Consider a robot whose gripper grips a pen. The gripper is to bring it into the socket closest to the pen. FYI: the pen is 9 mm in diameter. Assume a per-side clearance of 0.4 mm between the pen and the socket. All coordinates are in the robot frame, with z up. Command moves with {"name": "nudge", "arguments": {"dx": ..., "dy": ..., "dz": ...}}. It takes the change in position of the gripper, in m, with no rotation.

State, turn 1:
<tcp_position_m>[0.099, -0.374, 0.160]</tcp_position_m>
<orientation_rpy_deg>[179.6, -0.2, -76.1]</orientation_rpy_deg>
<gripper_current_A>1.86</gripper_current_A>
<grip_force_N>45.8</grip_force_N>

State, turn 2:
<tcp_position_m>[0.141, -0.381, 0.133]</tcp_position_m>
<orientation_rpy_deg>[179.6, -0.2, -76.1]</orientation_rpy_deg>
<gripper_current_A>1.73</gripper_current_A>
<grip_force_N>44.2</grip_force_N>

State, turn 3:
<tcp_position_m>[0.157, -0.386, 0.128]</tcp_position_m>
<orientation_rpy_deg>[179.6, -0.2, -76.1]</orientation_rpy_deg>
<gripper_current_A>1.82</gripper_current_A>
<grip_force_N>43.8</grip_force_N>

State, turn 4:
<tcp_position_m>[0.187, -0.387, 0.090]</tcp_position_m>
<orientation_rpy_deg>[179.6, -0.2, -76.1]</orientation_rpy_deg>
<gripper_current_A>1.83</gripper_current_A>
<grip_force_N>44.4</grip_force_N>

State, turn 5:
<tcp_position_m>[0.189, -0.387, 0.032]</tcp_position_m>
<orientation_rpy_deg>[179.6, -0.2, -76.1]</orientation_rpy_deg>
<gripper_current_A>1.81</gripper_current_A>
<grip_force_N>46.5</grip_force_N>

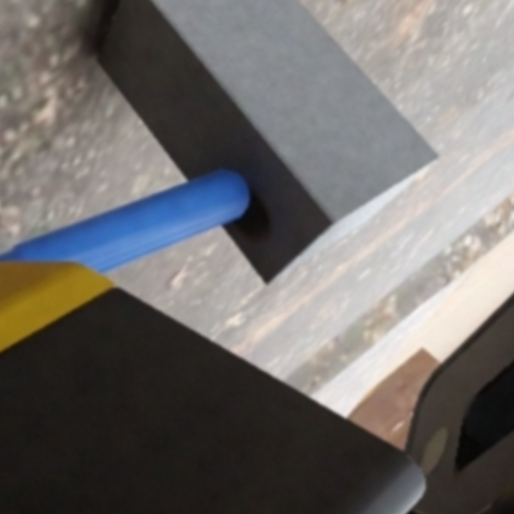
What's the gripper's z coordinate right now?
0.032 m
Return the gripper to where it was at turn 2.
{"name": "nudge", "arguments": {"dx": -0.048, "dy": 0.006, "dz": 0.101}}
